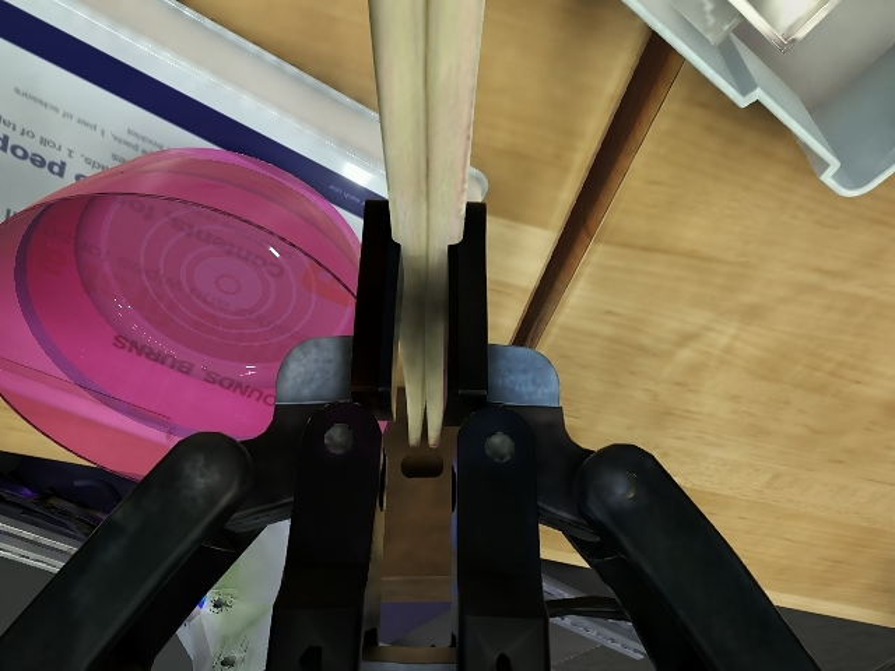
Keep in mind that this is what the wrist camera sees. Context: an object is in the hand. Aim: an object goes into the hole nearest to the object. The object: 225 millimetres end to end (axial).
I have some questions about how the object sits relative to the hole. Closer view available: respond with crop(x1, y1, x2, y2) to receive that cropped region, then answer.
crop(340, 390, 480, 530)
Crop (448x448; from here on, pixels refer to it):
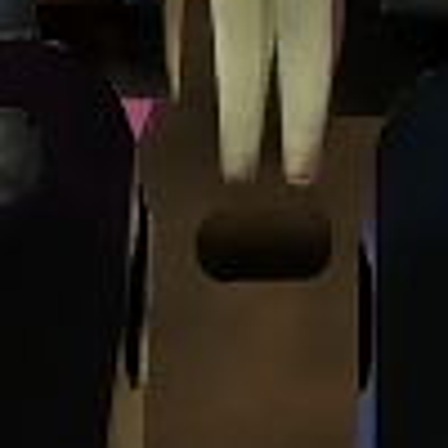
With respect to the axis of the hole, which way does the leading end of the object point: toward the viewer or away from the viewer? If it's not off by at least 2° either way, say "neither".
away
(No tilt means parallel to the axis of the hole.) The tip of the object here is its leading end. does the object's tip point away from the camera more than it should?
yes
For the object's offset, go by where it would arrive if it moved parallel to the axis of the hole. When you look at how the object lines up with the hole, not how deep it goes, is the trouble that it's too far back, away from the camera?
Yes
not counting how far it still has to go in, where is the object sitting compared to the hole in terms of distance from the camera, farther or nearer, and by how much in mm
farther, 8 mm
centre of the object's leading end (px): (270, 172)
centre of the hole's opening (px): (263, 244)
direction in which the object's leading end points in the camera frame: [-0.04, 0.41, 0.91]
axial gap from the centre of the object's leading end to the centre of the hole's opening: 2 mm
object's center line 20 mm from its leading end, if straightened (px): (256, 92)
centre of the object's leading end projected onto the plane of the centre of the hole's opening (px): (271, 178)
